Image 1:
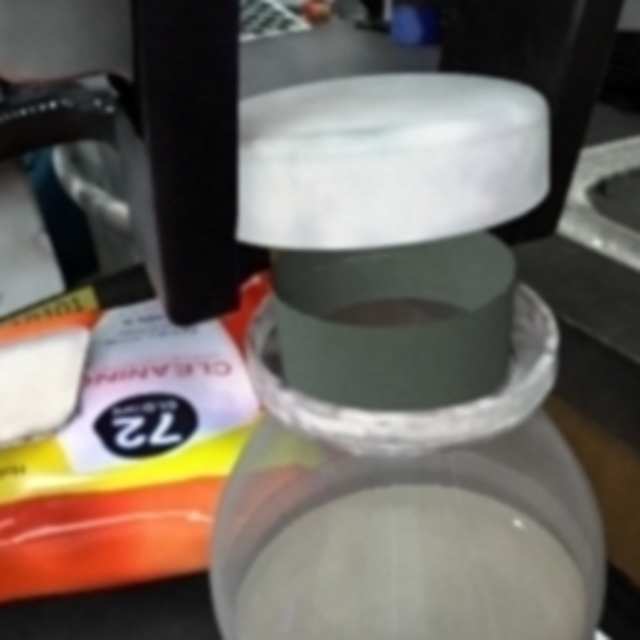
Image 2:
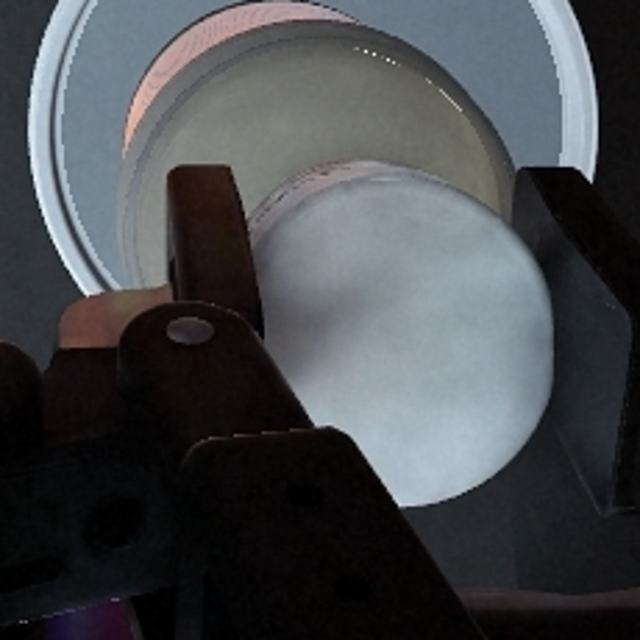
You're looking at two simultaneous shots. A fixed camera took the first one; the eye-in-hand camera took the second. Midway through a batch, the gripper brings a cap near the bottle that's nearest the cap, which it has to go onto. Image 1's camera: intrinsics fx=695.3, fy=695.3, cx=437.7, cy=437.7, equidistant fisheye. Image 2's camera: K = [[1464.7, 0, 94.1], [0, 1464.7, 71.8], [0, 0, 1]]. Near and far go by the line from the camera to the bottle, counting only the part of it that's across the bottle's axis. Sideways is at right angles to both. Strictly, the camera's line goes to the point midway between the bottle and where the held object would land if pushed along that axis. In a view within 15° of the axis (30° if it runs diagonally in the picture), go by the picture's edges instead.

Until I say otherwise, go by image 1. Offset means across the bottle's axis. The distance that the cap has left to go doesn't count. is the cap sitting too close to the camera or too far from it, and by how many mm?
too far from the camera, 1.4 mm

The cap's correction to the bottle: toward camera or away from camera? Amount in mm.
Toward camera, 1.4 mm.

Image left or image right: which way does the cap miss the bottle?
Image left

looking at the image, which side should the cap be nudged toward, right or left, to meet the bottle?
right

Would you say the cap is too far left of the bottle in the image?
Yes

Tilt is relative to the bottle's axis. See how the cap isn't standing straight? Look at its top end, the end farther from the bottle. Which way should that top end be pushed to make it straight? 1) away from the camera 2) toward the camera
2

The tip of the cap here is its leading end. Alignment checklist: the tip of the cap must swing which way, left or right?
left

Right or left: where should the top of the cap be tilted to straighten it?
right

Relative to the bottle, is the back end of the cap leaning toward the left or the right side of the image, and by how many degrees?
Toward the left side, 2.2 degrees
